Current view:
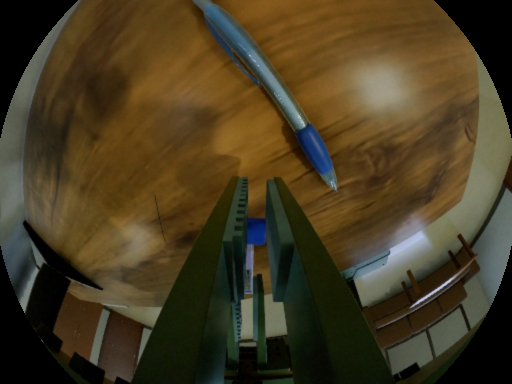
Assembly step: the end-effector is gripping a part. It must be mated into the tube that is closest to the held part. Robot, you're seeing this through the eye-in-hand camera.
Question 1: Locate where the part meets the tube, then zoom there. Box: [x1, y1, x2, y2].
[210, 210, 310, 310]
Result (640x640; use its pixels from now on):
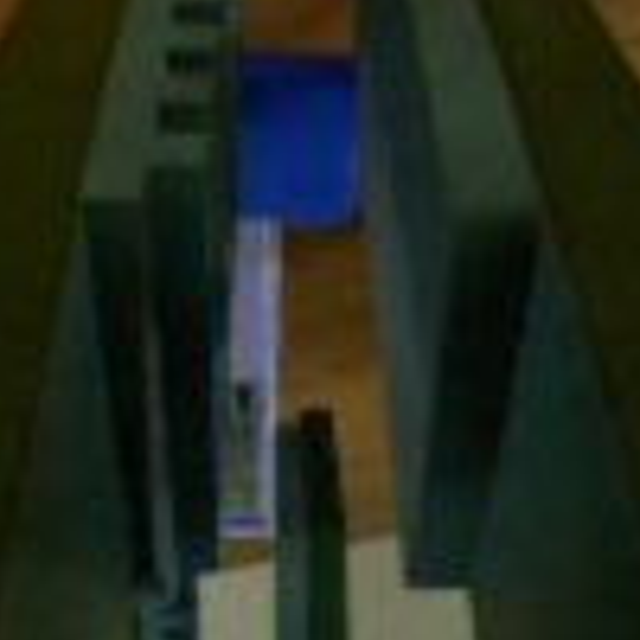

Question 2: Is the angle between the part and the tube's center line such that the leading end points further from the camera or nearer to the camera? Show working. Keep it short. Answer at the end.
If it were straight, the part would be seen about 36° from end-on
It's seen about 53° from end-on
Its rear end leans 53 - 36 = 17° further from the camera, so its leading end points nearer to the camera
=> nearer

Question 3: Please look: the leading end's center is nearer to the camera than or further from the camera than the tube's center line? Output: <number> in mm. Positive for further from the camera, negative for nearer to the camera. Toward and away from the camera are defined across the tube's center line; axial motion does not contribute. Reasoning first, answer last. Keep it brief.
Leading end at [290, 208], tube at [216, 239]
Gap along the axis ≈ 10.4 mm
Pushed straight in, it lands at [289, 281]
Its miss has a component of 43.0 px nearer to the camera
Scale that way ≈ 9.72 px/mm
Offset = 43.0 / 9.72 = 4.4 mm
=> -4.4

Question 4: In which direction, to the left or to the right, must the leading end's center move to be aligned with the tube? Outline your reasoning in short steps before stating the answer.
Leading end at [290, 208], tube at [216, 239]
Gap along the axis ≈ 10.4 mm
Pushed straight in, it lands at [289, 281]
Its miss has a component of 71.7 px to the right
Scale that way ≈ 11.87 px/mm
Offset = 71.7 / 11.87 = 6.0 mm
=> left

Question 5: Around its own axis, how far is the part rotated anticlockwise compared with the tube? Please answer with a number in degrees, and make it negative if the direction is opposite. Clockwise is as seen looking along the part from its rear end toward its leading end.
-3
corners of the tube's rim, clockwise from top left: [162, 221], [271, 222], [272, 257], [160, 257]
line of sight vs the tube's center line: 35°
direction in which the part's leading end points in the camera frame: [-0.02, 0.93, 0.36]
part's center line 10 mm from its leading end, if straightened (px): [292, 125]
